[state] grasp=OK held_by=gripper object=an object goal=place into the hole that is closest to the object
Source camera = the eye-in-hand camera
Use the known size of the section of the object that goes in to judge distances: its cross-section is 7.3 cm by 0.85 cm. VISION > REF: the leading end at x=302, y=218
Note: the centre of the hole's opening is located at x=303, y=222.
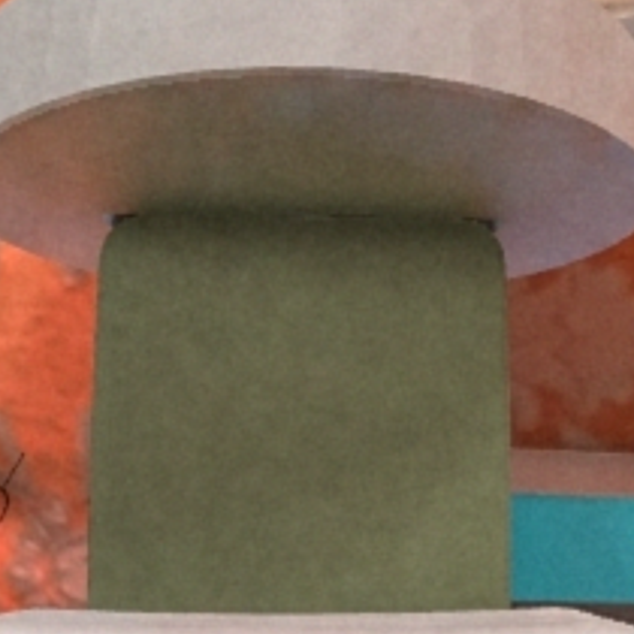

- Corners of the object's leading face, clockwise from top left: x=118, y=211, x=487, y=215, x=479, y=229, x=125, y=224
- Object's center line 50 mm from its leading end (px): x=299, y=498
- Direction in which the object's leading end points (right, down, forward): [0.01, -0.98, 0.17]

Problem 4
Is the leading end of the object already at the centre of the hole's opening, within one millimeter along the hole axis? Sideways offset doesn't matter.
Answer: Yes
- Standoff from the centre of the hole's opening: 0 mm
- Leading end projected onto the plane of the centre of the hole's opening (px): x=302, y=217

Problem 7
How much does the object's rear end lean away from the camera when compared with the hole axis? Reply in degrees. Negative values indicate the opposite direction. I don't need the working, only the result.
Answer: -1

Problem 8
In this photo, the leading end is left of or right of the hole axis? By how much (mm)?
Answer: 0 mm
